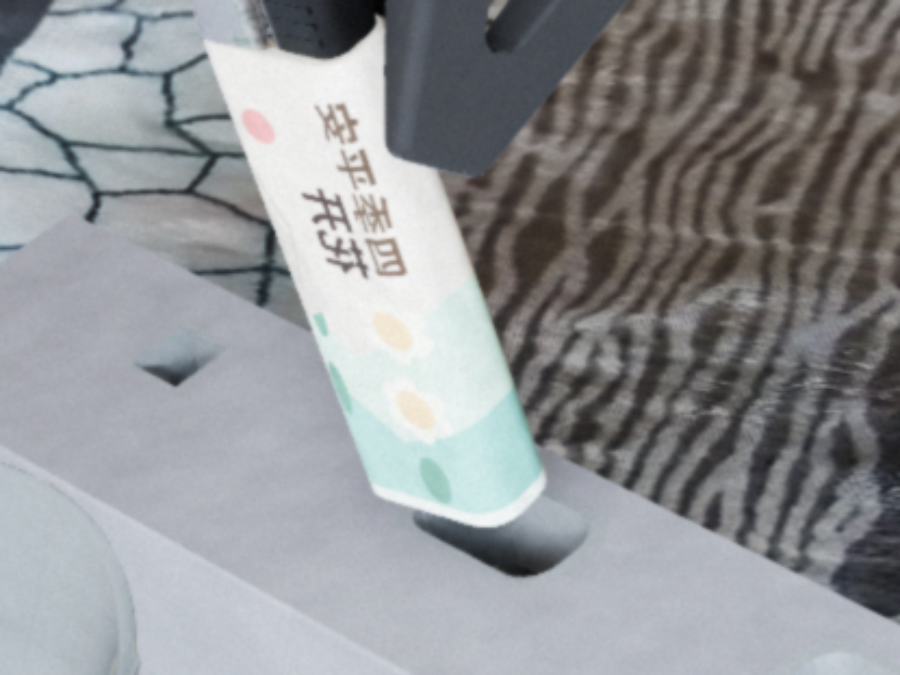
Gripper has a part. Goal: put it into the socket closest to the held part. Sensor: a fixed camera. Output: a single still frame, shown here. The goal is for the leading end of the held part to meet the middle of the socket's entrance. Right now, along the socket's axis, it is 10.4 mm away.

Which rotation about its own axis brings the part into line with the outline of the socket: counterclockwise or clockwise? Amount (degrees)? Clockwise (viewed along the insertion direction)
Clockwise, 7.3 degrees
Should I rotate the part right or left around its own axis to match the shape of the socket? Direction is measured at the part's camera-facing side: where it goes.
Left
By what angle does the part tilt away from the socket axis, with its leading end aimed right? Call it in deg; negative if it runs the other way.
3.0
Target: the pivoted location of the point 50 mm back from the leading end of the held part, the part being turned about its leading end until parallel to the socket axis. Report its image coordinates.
(362, 153)
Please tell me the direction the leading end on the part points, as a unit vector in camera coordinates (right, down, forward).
[0.26, 0.78, 0.56]
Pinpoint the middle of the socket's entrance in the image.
(500, 522)
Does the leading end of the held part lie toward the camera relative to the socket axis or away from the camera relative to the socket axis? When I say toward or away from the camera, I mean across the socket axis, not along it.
Toward
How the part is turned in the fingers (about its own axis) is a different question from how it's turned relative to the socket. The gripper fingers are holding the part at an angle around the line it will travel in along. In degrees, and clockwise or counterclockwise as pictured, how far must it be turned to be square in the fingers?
6.9 degrees, clockwise
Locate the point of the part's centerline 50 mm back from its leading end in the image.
(338, 152)
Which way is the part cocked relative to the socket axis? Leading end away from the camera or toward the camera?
Toward
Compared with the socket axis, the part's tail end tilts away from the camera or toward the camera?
Away
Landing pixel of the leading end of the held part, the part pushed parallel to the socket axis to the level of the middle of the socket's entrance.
(479, 551)
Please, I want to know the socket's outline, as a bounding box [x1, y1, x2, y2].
[413, 469, 589, 575]
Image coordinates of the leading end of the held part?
(460, 486)
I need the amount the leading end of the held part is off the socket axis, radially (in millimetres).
6 mm
